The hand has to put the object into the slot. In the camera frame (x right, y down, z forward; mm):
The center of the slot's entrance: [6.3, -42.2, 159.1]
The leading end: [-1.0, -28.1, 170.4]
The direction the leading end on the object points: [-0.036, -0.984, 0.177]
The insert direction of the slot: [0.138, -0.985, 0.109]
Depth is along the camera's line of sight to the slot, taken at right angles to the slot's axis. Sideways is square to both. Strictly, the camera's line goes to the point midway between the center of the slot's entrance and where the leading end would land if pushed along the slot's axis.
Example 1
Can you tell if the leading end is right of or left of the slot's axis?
left
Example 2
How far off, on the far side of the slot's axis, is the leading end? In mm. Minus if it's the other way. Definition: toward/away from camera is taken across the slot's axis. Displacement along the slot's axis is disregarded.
13
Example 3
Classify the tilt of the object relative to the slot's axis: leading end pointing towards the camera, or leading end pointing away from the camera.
away
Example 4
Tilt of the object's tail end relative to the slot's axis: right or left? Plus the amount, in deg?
right, 9.8 degrees
